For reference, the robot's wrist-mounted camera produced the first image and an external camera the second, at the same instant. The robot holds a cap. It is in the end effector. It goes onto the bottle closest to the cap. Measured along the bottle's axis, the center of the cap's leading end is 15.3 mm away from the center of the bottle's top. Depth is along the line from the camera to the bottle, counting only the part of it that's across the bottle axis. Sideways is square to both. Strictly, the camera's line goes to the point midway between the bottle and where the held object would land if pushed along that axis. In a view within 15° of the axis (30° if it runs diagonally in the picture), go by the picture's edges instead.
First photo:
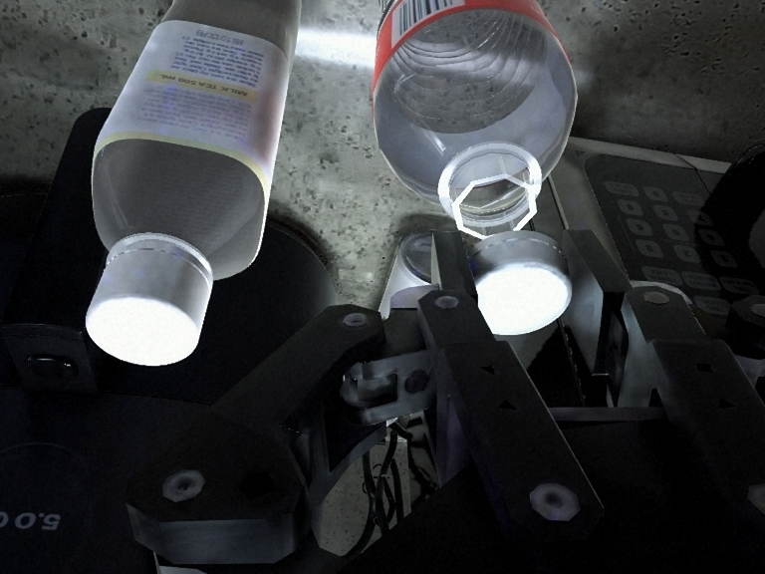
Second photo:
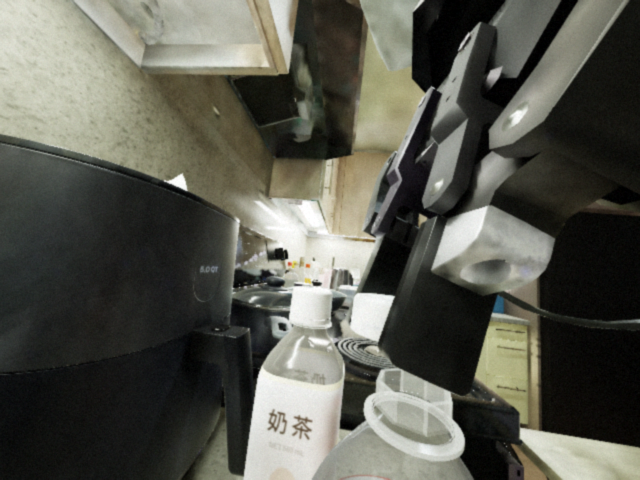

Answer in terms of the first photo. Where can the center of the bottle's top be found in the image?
(495, 208)

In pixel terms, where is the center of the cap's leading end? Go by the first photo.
(510, 270)

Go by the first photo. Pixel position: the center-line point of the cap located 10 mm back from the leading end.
(517, 297)

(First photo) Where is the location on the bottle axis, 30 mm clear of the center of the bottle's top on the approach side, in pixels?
(513, 288)

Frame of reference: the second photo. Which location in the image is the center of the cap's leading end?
(394, 335)

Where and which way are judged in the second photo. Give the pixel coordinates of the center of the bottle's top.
(412, 384)

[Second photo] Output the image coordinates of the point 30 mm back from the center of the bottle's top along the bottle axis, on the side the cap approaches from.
(417, 290)

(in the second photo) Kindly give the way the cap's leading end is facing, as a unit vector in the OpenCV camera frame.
[-0.11, 0.99, -0.14]

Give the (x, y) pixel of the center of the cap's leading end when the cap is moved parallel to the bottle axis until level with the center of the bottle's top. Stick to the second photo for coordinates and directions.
(391, 387)

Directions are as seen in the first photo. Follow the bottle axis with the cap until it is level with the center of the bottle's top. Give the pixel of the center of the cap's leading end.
(501, 231)

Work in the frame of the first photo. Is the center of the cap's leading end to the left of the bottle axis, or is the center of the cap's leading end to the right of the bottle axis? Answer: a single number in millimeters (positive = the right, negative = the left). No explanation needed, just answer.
0.3

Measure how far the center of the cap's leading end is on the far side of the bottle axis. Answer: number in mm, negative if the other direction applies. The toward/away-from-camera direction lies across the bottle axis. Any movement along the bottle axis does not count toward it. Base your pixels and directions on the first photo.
8.7

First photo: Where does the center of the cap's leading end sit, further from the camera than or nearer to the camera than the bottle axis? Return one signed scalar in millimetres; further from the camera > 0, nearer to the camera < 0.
8.7

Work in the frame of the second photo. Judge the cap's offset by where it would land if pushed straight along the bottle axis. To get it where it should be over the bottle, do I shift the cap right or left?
right

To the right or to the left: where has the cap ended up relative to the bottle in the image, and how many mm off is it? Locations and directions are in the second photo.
To the left, 6.1 mm
